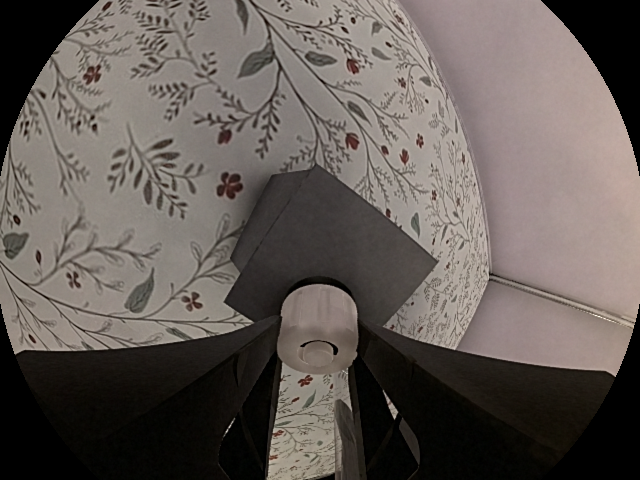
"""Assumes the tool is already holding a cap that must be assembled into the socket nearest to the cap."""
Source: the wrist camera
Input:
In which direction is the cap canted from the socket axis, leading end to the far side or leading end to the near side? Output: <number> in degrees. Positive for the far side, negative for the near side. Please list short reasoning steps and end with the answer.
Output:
Leading end at (319, 314)
20 mm back along its center line: (318, 356)
If it were straight, that would be at (319, 349)
The difference has a component of 7.4 px to the far side
At about 2.31 px/mm, that's 7.4 / 2.31 = 3.2 mm
Its rear end leans asin(3.2 / 20) = 9° that way, so its leading end points to the near side
=> -9
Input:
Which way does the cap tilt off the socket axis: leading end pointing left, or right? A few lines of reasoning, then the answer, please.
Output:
Leading end at (319, 314)
20 mm back along its center line: (318, 356)
If it were straight, that would be at (319, 349)
The difference has a component of 1.9 px left
At about 3.3 px/mm, that's 1.9 / 3.3 = 0.6 mm
Its rear end leans asin(0.6 / 20) = 2° that way, so its leading end points right
=> right
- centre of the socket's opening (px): (318, 309)
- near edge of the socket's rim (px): (318, 276)
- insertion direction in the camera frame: [-0.02, -0.24, 0.97]
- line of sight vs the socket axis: 32 degrees
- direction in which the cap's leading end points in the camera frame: [0.01, -0.40, 0.92]
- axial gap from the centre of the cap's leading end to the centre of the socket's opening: 3.2 mm
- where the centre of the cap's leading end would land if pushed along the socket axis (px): (319, 310)
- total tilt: 9 degrees
